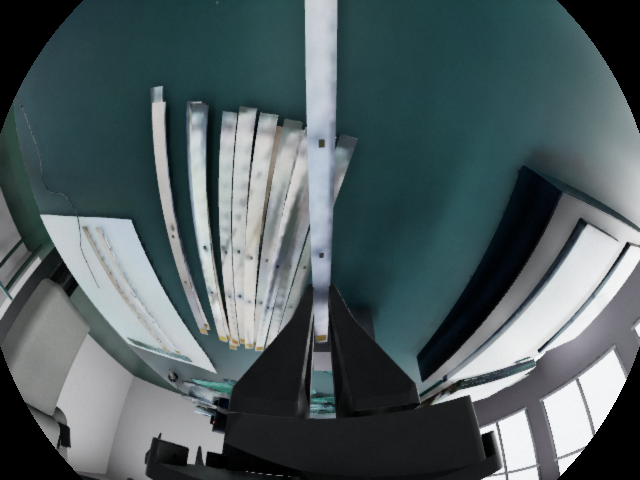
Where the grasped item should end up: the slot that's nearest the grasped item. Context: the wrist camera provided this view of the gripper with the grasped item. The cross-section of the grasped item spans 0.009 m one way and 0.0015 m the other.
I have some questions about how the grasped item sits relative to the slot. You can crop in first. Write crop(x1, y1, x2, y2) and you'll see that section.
crop(280, 280, 380, 380)
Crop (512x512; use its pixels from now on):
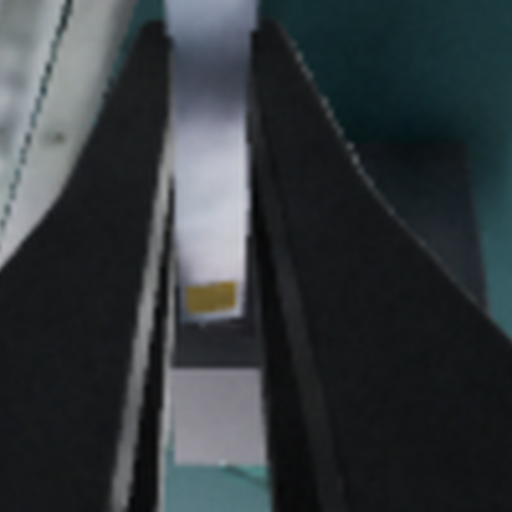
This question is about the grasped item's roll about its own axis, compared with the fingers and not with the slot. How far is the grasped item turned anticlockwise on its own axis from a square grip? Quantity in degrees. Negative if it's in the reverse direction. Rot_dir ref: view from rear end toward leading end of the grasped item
7
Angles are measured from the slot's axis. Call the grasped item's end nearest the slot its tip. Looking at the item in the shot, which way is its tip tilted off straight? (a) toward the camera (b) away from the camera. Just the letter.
b
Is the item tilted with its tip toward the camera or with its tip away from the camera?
It's tilted 3° with its tip away from the camera.
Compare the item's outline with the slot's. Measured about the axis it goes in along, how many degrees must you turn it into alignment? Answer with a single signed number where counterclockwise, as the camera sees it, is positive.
-9 degrees
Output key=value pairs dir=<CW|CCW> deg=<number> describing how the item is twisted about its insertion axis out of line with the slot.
dir=CCW deg=9
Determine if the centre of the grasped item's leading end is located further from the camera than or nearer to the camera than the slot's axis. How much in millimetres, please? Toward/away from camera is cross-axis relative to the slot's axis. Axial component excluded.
0.1 mm further
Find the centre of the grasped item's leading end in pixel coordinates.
(211, 316)
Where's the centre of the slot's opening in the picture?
(236, 328)
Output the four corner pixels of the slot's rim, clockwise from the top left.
(202, 321), (269, 321), (269, 336), (202, 335)
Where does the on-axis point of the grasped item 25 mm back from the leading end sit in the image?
(211, 239)
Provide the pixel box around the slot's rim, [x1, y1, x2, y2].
[202, 321, 269, 336]
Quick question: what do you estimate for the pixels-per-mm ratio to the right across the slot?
6.7
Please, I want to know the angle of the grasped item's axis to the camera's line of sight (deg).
24
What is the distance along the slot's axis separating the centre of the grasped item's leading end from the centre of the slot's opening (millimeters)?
3.8
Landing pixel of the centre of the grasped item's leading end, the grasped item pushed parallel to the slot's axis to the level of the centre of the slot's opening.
(211, 327)
